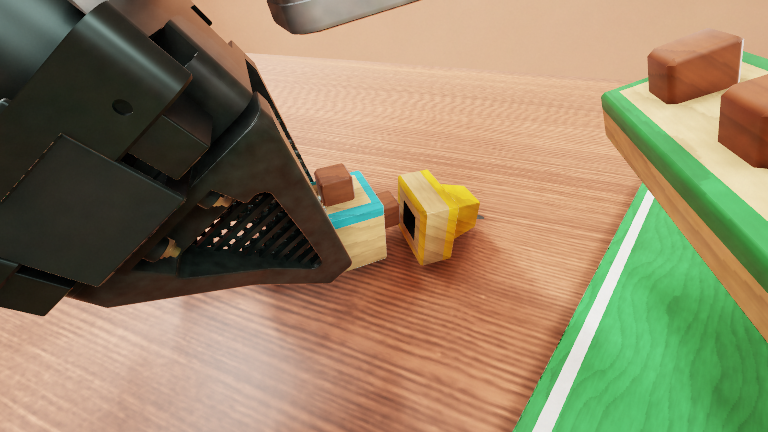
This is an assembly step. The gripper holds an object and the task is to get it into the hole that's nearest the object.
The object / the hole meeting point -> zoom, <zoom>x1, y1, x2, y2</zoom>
<zoom>300, 120, 440, 260</zoom>
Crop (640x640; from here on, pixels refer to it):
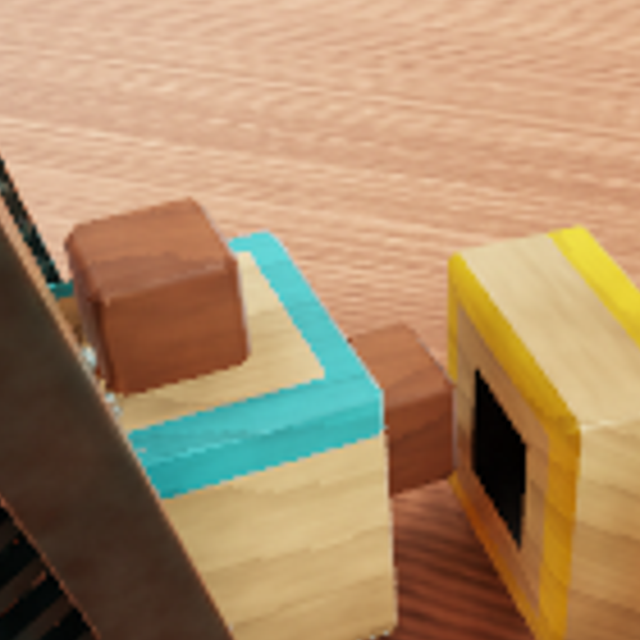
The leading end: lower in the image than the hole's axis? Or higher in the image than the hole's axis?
Higher
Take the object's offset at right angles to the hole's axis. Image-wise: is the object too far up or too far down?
Too far up
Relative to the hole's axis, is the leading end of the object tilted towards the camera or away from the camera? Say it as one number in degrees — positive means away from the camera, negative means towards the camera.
2
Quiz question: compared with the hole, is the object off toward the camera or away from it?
Away from it
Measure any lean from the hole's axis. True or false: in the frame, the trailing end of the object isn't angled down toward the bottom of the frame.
False
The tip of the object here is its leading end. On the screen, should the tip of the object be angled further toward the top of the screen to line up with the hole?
No
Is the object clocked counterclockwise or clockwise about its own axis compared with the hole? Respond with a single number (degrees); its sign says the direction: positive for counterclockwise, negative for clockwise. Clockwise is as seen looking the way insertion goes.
1
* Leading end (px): [436, 397]
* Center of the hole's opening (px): [497, 458]
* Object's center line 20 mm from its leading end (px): [255, 450]
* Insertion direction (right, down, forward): [0.95, -0.21, 0.23]
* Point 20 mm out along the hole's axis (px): [306, 503]
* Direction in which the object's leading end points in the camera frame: [0.93, -0.28, 0.26]
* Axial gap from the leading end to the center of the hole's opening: 2.9 mm
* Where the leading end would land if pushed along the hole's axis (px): [462, 391]
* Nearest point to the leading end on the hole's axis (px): [470, 464]
